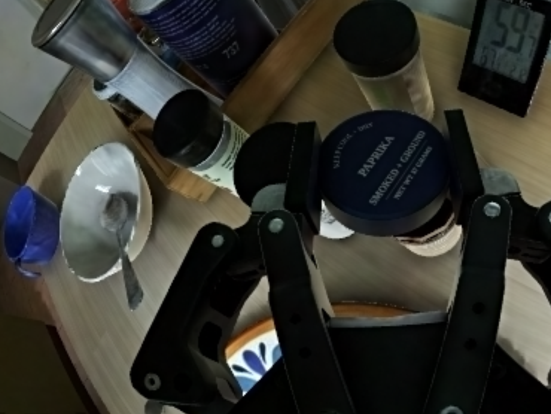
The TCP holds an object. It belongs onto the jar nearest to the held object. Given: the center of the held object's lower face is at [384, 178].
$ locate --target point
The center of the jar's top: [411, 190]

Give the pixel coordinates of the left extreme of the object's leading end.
[320, 178]

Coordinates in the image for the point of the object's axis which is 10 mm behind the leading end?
[382, 163]

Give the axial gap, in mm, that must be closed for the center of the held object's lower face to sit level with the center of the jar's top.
24.3 mm

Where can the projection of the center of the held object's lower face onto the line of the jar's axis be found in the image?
[402, 174]

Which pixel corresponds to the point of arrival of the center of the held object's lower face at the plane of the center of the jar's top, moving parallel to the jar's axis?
[396, 193]

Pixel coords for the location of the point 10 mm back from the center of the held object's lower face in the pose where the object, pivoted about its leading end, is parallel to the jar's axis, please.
[378, 170]

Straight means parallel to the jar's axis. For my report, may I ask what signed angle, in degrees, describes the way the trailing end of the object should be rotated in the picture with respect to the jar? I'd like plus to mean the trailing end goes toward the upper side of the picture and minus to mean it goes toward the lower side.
-16°

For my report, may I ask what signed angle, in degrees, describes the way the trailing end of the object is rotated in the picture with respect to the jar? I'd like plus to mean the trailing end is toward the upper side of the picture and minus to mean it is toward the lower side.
+16°

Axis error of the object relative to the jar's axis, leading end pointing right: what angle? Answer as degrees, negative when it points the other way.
-10

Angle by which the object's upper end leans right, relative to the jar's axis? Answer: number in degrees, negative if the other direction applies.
10

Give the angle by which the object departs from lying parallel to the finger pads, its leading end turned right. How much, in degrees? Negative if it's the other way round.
0

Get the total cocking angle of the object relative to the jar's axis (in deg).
19°

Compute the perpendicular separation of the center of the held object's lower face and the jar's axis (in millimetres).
7.1 mm
